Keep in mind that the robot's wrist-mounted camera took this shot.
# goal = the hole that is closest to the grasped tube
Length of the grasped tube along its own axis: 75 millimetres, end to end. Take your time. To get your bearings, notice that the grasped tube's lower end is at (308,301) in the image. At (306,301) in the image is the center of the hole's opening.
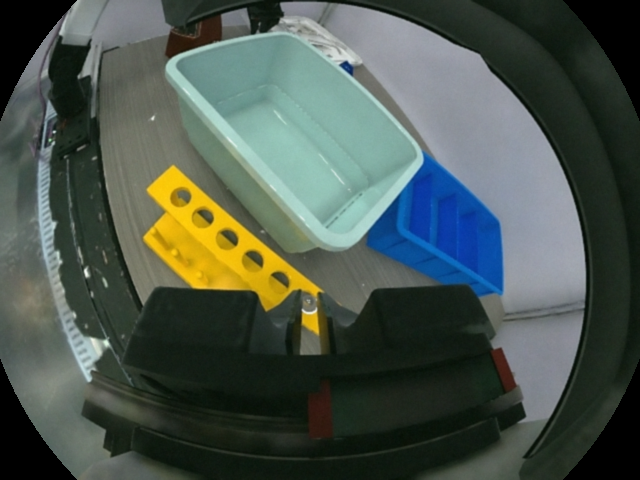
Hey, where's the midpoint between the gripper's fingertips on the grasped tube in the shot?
(309,288)
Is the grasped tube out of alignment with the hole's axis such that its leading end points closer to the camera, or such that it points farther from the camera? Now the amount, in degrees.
farther, 20.6 degrees
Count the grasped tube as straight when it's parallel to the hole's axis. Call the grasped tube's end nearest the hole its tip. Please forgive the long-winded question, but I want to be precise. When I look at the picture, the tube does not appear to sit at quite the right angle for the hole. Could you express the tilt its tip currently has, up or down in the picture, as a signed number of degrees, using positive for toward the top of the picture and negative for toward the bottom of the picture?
+1.6°
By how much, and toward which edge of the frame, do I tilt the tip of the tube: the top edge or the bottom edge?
1.6° toward the bottom edge
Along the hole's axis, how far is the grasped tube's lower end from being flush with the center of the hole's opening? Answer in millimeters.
Can't tell exactly at this size: roughly 0 to 19 mm. A closer look would settle it.
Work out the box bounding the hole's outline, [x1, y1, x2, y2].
[295, 290, 316, 312]
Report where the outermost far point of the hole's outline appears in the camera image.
(316,300)
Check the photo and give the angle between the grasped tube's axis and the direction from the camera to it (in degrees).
1.6 degrees
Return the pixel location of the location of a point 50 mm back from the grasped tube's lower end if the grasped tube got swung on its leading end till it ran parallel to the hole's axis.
(332,298)
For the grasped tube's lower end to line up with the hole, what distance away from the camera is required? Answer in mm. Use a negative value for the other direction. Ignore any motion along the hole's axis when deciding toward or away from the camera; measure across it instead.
-0.2
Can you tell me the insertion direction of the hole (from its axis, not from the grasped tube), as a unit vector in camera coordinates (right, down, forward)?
[-0.40, 0.27, 0.88]
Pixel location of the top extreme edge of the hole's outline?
(305,290)
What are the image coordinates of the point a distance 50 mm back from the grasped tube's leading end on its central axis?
(308,302)
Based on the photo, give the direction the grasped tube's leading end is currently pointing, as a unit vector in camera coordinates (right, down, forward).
[-0.05, 0.23, 0.97]
